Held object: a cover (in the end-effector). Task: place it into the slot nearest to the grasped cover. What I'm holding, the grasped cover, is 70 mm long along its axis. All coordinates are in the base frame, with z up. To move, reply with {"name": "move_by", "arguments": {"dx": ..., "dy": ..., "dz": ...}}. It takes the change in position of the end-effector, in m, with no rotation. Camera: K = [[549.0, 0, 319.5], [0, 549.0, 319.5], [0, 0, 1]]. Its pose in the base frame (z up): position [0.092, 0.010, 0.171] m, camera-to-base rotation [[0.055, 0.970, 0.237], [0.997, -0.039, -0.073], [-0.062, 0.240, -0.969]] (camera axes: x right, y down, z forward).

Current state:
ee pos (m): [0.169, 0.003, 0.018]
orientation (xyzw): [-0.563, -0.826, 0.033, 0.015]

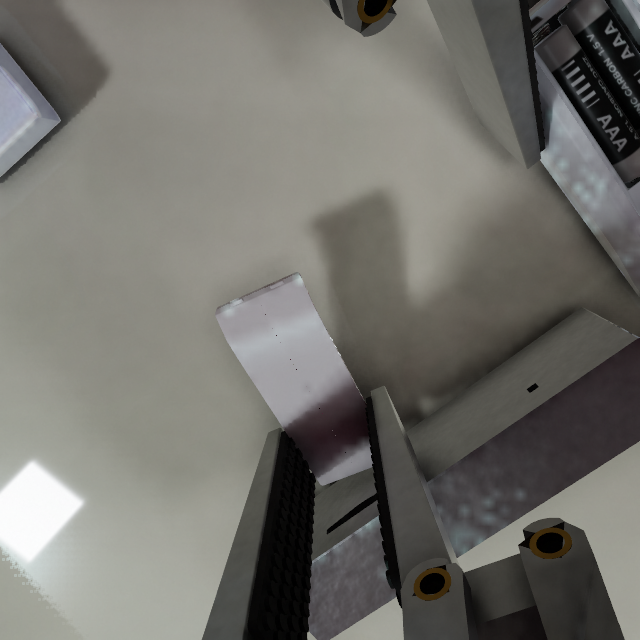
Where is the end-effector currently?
[0.169, 0.003, 0.018]
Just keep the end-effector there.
{"name": "move_by", "arguments": {"dx": 0.000, "dy": 0.000, "dz": 0.000}}
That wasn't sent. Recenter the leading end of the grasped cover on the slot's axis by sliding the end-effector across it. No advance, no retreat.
{"name": "move_by", "arguments": {"dx": 0.001, "dy": -0.002, "dz": 0.014}}
